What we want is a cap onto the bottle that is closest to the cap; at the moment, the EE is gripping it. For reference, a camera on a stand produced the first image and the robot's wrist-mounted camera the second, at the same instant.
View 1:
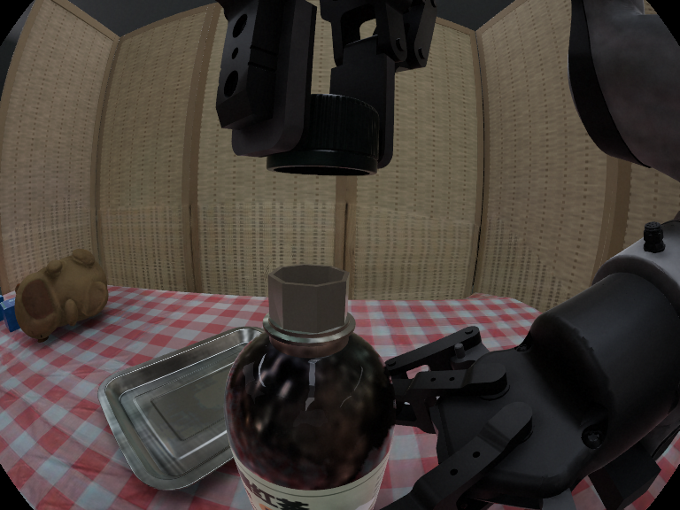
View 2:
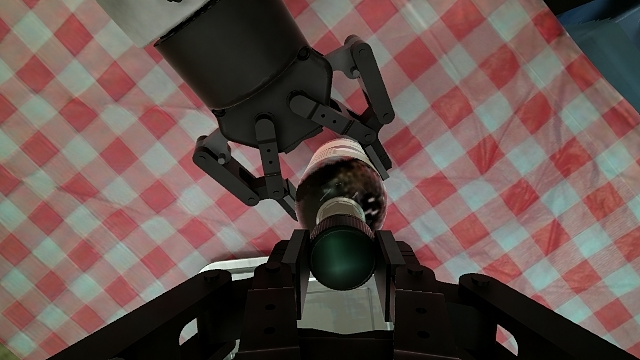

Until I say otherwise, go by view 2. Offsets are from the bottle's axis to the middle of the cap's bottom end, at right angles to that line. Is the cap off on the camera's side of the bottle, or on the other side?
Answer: the camera's side
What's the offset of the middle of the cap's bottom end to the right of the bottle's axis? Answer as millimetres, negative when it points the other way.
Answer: +0.6
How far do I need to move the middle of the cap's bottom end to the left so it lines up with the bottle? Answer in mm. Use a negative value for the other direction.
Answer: +0.6
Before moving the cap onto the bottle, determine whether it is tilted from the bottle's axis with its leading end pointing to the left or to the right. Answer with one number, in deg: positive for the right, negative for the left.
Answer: -0.2
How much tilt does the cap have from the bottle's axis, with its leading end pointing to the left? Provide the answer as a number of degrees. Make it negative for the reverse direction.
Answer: +0.2
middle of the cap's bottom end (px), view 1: [321, 171]
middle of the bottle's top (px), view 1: [309, 273]
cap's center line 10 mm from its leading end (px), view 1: [323, 135]
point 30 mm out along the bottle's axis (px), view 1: [311, 169]
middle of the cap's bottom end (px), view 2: [342, 244]
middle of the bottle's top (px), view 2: [340, 230]
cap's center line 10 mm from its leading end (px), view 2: [342, 252]
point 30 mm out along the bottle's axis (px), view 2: [340, 253]
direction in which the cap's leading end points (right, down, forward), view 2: [0.05, -0.20, 0.98]
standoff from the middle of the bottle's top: 29.2 mm
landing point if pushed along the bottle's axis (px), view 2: [341, 222]
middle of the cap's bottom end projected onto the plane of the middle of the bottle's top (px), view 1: [318, 276]
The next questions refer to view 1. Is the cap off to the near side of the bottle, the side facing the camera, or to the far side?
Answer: near
